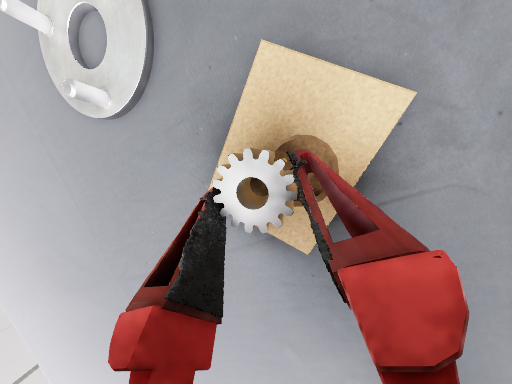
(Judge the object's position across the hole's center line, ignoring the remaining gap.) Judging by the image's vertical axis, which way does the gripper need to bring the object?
Up

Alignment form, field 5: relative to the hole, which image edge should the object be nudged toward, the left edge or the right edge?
Right edge

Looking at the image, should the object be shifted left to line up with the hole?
No

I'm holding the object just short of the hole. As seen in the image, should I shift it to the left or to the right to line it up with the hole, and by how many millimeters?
To the right, 22.4 mm
